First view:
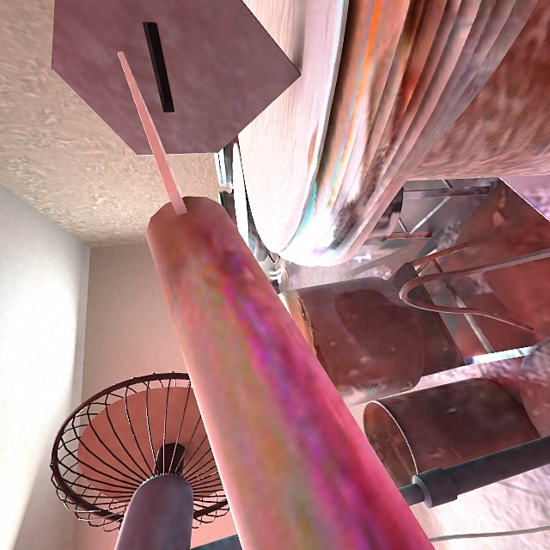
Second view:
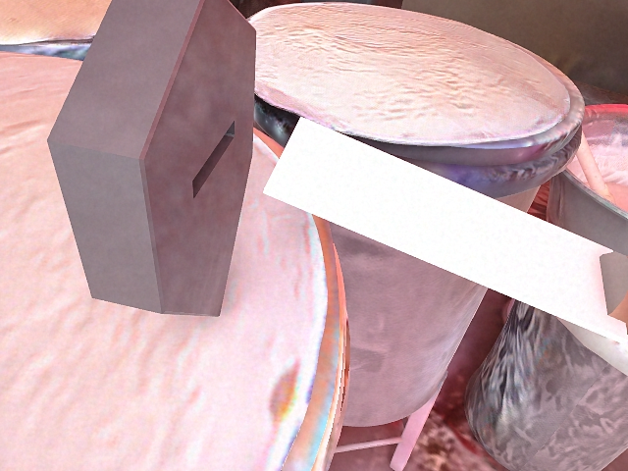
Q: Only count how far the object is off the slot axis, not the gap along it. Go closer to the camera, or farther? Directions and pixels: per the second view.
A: Farther.
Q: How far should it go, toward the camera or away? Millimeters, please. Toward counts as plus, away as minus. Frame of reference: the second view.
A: -8.5 mm
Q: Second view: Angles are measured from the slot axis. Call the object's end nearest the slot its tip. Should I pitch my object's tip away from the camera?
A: Yes.
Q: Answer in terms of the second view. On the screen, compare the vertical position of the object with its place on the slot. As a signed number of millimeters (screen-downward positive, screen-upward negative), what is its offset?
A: -4.7 mm
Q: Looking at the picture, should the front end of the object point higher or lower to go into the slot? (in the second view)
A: lower
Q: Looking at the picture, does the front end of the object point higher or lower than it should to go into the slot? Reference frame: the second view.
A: higher
